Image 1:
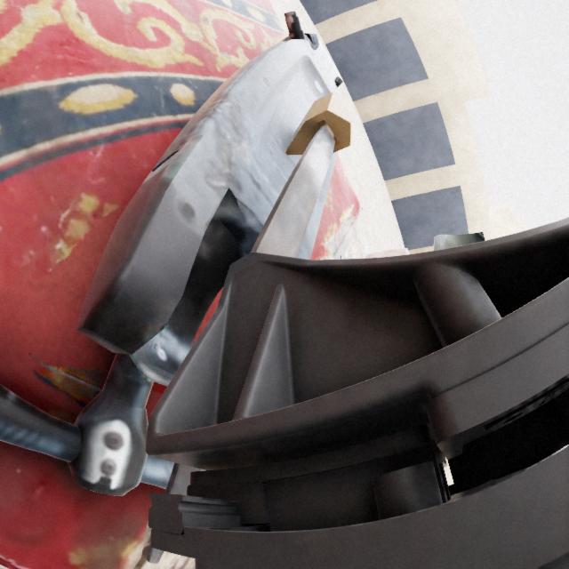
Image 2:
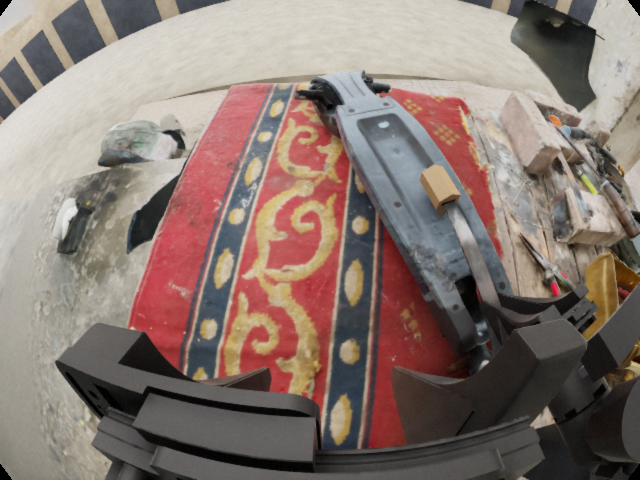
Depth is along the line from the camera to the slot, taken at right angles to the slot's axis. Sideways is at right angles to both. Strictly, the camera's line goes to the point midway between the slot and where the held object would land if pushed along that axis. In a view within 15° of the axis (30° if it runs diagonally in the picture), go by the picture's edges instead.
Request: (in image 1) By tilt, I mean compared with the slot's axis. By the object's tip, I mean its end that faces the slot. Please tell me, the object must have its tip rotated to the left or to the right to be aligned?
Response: To the left.

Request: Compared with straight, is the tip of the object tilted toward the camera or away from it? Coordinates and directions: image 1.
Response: The tip is tilted 4° toward the camera.
